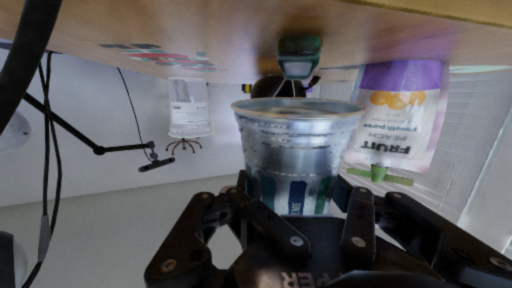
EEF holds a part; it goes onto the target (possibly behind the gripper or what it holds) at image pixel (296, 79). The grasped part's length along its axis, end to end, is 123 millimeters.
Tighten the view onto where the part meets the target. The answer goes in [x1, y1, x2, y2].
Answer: [170, 60, 370, 260]
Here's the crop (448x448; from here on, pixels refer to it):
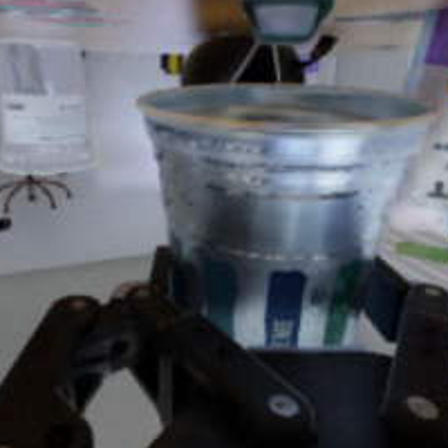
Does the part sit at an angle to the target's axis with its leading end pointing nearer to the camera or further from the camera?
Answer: Nearer
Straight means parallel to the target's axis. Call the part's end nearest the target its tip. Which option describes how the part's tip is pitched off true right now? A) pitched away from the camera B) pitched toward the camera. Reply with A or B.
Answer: B
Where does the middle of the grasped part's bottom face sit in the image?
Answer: (277, 95)
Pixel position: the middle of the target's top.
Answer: (283, 44)
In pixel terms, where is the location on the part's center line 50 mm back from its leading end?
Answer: (266, 226)
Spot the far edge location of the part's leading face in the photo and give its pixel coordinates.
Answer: (278, 82)
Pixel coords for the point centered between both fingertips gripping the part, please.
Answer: (256, 257)
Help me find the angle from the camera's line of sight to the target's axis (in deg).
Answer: 85.6 degrees
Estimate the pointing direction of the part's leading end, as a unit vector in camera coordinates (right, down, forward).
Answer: [0.00, -0.93, -0.36]
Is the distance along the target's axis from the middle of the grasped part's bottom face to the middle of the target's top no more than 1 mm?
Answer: No
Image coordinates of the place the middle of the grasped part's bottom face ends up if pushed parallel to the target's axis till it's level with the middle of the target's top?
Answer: (281, 44)
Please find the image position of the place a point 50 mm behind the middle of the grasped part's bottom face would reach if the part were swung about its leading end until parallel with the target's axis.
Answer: (265, 230)
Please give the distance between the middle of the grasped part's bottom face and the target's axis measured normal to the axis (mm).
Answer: 1 mm
